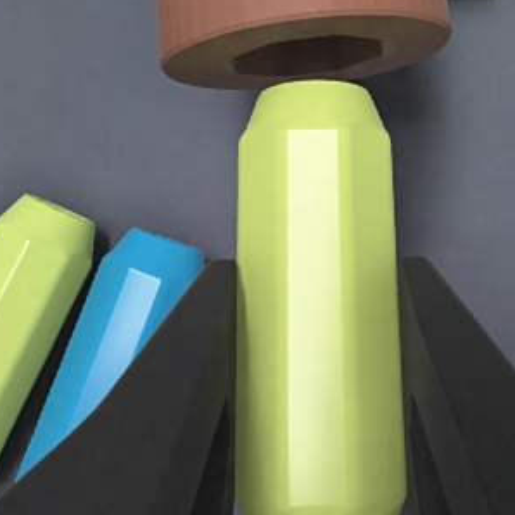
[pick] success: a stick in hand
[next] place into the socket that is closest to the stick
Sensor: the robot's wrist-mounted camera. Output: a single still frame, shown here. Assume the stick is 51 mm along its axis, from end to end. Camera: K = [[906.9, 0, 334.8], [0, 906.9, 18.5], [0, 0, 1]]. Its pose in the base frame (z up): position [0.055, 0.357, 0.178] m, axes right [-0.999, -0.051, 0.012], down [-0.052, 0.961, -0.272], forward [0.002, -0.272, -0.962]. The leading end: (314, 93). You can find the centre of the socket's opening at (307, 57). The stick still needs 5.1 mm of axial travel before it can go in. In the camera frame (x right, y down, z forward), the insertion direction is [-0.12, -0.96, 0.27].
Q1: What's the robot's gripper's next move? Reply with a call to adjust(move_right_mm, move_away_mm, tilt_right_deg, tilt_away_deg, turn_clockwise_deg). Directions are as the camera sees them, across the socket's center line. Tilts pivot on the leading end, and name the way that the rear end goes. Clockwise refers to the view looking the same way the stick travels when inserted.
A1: adjust(-0.3, 1.7, 6, 4, 0)
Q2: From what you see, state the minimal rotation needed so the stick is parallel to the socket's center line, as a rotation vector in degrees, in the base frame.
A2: [-4, -1, 6]
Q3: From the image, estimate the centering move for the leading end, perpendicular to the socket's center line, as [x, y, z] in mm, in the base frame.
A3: [0.2, 0.0, -1.7]
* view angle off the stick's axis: 75°
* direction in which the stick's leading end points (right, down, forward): [-0.03, -0.94, 0.33]
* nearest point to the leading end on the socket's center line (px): (312, 96)
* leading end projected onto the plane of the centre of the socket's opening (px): (309, 54)
